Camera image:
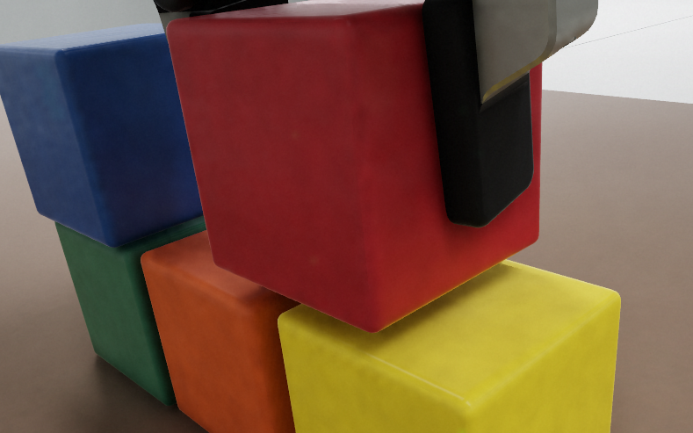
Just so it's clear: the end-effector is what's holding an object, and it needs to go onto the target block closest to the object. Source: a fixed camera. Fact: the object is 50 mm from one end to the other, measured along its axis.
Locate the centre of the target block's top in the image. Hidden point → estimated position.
(446, 301)
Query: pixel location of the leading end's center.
(374, 255)
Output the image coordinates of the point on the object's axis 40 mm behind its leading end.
(356, 58)
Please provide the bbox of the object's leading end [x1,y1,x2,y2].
[211, 202, 542, 340]
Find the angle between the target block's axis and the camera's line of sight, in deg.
62 degrees
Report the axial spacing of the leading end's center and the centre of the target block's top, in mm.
6 mm
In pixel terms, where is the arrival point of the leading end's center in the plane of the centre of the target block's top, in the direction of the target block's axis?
(377, 282)
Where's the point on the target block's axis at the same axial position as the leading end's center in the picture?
(445, 273)
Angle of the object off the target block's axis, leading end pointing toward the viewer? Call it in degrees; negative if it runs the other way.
0
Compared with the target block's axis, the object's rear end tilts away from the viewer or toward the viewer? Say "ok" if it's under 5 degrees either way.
ok
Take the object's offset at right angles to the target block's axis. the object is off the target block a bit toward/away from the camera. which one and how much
away, 11 mm
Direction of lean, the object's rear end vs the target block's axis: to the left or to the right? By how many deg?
0 degrees
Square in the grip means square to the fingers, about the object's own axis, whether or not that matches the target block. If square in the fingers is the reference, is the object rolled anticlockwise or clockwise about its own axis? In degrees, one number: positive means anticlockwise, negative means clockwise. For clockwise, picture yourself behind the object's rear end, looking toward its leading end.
-8
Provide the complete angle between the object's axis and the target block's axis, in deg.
0 degrees
